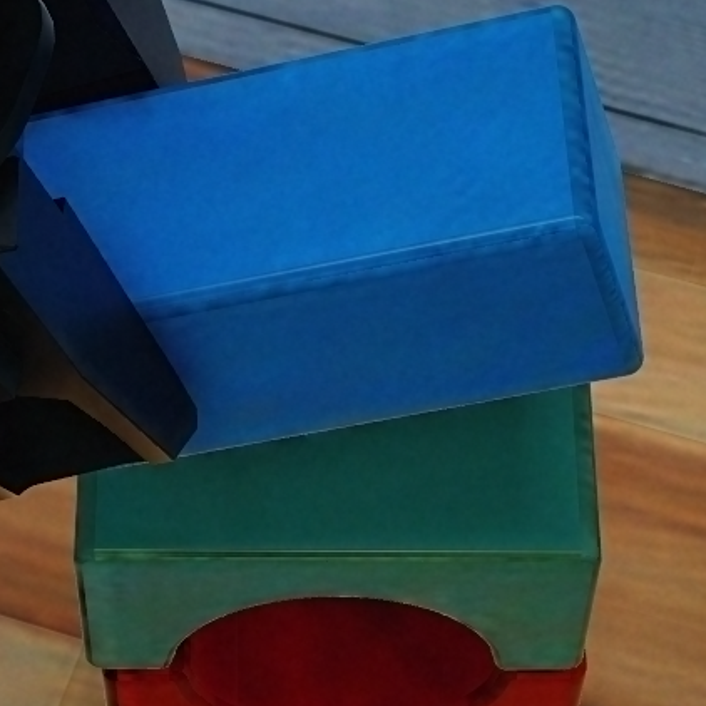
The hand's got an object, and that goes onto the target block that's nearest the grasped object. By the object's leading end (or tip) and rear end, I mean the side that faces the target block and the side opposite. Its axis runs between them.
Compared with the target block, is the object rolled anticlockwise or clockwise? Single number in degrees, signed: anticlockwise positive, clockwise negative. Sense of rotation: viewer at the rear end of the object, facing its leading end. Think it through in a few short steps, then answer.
Across its leading end, its midline runs from [98, 367] to [634, 265]
Matched to the target block, that would run from [98, 359] to [635, 273]
So it's rolled about 2° anticlockwise
Final answer: +2
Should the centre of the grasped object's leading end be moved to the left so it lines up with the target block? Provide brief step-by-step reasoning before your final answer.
Leading end at [360, 317], target block at [336, 445]
Gap along the axis ≈ 26.9 mm
Pushed straight on, it lands at [353, 446]
Its miss has a component of 16.9 px to the right
Scale that way ≈ 8.6 px/mm
Offset = 16.9 / 8.6 = 2.0 mm
Final answer: Yes
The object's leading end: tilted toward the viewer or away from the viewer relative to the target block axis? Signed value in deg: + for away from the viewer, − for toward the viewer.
+1
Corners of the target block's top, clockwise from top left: [82, 337], [587, 338], [603, 560], [73, 558]
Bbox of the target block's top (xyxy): [73, 337, 603, 560]
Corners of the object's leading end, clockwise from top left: [98, 261], [620, 157], [648, 378], [98, 478]
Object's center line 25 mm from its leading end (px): [297, 187]
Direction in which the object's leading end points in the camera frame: [0.29, 0.51, 0.81]
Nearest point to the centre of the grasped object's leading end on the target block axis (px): [342, 317]
